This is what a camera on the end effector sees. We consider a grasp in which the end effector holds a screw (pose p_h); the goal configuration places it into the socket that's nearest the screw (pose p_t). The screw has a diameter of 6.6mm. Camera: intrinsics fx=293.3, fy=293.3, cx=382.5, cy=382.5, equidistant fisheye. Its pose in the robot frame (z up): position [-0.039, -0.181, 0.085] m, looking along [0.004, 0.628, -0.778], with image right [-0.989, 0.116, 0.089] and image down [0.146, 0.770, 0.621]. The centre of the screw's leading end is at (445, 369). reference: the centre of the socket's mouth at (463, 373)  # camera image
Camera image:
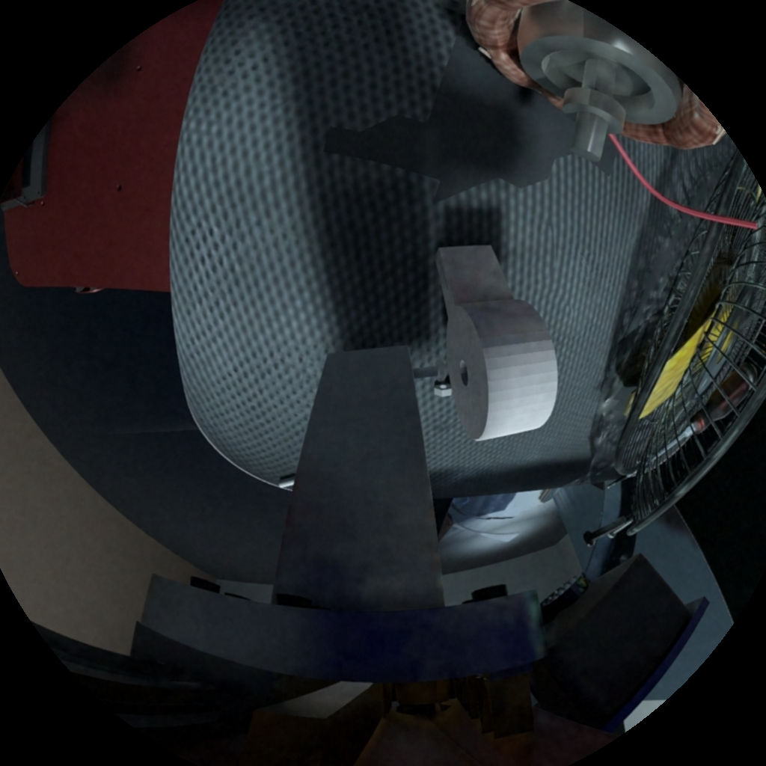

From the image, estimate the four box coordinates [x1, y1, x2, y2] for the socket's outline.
[460, 360, 468, 386]

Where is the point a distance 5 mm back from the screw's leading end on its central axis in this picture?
(429, 371)

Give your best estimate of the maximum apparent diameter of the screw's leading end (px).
21

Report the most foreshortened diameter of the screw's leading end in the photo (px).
4

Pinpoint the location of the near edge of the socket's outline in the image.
(467, 372)

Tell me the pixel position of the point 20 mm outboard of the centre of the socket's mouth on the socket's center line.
(397, 383)

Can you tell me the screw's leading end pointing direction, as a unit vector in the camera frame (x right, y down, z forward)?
[0.99, -0.12, -0.01]

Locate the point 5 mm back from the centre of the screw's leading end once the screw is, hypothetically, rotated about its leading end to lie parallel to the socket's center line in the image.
(429, 372)

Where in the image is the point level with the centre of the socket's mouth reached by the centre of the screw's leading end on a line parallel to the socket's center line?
(460, 367)

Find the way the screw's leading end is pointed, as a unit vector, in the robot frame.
[-1.00, 0.01, 0.02]

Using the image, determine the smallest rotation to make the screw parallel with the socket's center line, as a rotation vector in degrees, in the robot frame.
[0, -1, 1]

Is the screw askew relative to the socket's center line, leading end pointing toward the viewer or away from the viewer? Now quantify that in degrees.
0°

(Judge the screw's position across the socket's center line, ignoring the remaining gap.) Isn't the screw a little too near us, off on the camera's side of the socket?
No

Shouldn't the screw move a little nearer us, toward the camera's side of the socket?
Yes
